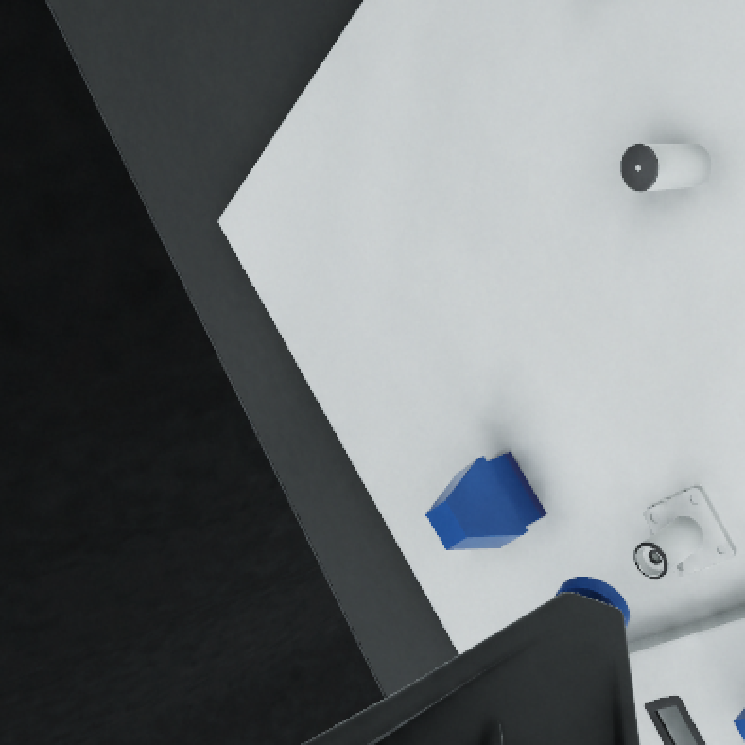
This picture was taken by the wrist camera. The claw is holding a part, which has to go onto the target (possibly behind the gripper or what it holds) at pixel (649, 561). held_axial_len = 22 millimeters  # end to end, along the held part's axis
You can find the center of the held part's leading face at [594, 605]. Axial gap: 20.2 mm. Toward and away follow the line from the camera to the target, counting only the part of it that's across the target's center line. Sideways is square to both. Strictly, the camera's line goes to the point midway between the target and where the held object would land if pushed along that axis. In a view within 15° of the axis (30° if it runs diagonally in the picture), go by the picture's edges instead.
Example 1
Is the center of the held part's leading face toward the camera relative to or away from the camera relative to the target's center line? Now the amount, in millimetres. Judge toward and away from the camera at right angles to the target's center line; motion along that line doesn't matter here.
0 mm

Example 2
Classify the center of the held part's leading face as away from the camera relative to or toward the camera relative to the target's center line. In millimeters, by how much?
0 mm
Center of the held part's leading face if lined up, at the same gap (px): [592, 604]
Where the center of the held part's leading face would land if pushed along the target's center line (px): [651, 562]
